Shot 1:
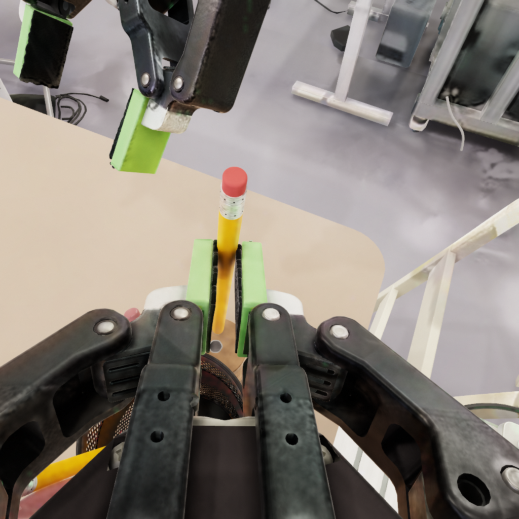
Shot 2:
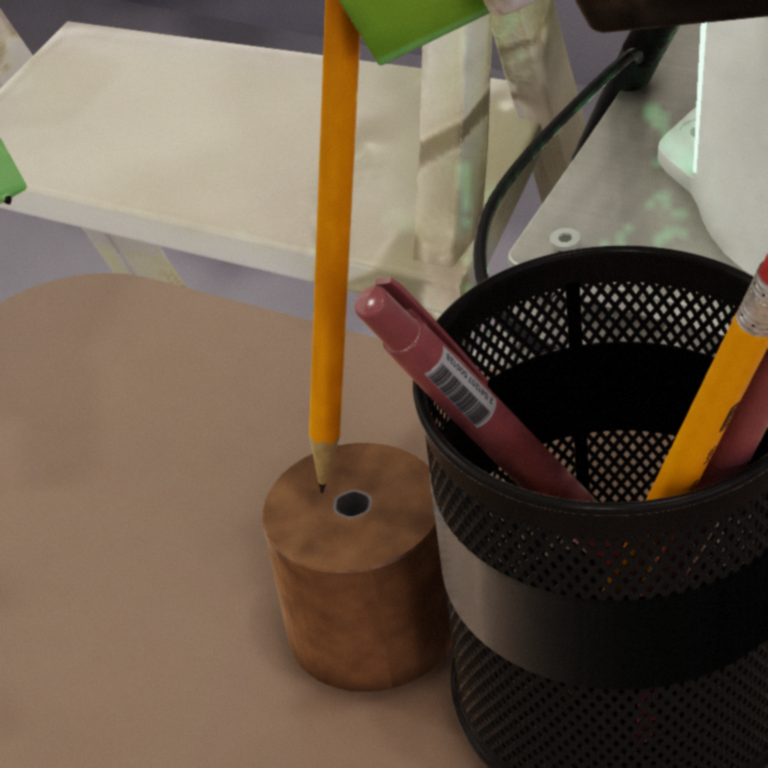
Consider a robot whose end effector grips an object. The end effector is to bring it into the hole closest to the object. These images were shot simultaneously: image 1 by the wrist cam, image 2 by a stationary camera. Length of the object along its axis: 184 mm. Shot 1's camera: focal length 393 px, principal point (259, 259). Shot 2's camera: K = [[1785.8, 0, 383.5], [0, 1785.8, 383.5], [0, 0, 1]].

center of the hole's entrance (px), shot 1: (215, 346)
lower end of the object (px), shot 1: (217, 335)
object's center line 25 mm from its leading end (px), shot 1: (218, 325)
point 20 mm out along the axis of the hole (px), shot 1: (214, 335)
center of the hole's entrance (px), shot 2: (352, 504)
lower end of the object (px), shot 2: (321, 492)
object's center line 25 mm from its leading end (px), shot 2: (325, 410)
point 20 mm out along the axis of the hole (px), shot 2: (341, 441)
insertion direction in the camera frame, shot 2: [0.11, 0.75, 0.65]
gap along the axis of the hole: 3 mm
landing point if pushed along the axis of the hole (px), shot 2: (323, 501)
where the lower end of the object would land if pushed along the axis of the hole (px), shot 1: (217, 336)
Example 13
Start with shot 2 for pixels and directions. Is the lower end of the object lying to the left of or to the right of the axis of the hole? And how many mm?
7 mm left
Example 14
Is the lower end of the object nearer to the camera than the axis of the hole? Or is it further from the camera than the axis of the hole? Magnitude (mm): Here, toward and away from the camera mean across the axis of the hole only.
2 mm further
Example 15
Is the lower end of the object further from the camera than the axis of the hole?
yes
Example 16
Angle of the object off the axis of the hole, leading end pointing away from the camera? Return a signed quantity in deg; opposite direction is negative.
-1
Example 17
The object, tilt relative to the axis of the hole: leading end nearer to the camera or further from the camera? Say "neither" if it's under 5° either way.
neither
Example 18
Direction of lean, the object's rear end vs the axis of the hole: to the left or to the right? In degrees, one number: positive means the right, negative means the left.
10
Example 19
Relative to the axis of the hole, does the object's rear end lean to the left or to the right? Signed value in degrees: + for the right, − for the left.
10
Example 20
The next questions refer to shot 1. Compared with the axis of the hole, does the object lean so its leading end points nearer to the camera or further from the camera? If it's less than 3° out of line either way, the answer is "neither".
further
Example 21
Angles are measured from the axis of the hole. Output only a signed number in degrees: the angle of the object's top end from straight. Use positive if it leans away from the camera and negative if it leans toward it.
-9
